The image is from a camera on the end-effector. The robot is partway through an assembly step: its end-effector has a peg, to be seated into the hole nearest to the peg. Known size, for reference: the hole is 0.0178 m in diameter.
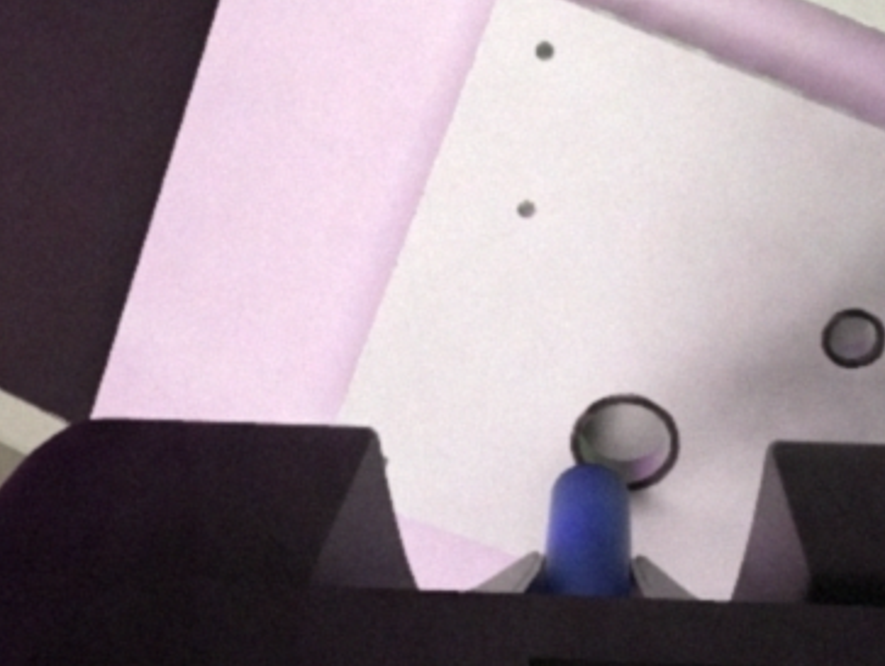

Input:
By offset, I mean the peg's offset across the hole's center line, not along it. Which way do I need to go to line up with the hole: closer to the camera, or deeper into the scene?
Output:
Closer to the camera.
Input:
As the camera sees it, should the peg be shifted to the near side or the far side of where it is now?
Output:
the near side
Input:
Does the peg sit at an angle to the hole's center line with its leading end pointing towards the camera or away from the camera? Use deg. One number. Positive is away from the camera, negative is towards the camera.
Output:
4
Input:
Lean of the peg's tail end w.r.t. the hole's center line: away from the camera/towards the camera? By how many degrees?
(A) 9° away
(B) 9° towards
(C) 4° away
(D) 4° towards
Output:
D
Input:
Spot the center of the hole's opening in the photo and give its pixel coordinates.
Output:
[624, 444]
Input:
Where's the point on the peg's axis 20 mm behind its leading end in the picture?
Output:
[587, 567]
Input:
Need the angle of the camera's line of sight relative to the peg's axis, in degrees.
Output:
34°
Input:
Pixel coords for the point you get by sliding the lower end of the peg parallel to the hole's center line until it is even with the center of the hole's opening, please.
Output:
[590, 492]
